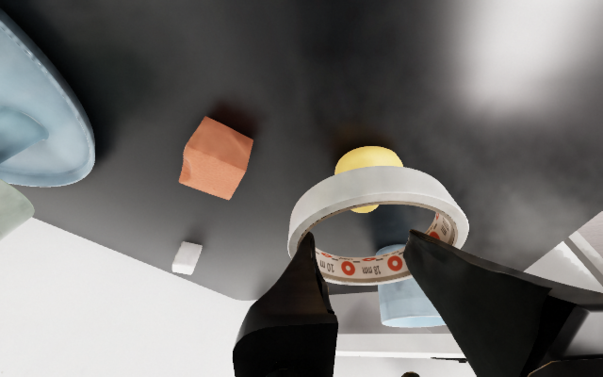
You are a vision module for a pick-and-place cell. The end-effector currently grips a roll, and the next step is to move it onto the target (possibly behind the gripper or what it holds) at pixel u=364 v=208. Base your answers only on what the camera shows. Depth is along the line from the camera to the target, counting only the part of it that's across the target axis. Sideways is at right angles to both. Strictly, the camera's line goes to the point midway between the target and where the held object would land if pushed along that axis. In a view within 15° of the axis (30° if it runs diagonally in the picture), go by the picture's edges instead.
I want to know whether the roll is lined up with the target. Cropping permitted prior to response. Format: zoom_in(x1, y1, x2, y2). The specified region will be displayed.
zoom_in(210, 60, 490, 340)
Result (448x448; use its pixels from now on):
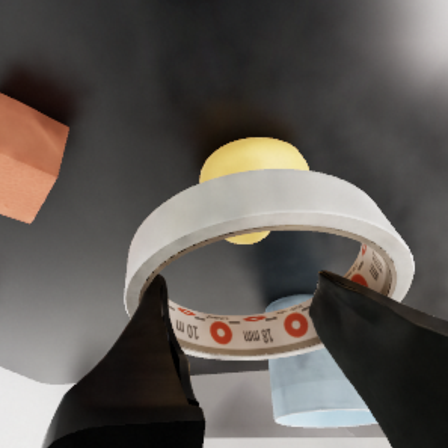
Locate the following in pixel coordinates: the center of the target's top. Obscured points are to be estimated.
(247, 237)
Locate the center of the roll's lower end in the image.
(247, 263)
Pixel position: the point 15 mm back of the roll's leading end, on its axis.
(256, 299)
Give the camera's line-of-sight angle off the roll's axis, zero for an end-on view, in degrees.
54 degrees
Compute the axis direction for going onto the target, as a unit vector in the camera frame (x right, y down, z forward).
[0.02, -0.75, 0.66]
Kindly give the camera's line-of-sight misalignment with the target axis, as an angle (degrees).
56 degrees
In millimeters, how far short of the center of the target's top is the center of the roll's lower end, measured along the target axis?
14.2 mm
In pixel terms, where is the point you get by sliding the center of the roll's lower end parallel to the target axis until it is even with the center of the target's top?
(240, 233)
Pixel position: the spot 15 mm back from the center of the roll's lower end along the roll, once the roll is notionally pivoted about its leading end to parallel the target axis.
(255, 302)
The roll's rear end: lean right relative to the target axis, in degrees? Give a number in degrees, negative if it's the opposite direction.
+1
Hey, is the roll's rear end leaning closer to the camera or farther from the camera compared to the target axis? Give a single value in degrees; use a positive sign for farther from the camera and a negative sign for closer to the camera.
-6
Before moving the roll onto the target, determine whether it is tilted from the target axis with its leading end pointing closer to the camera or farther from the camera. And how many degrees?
farther, 6 degrees
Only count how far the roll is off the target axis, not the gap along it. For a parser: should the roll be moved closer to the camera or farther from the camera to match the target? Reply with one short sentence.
It should be moved farther from the camera.
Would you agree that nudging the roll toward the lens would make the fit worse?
Yes
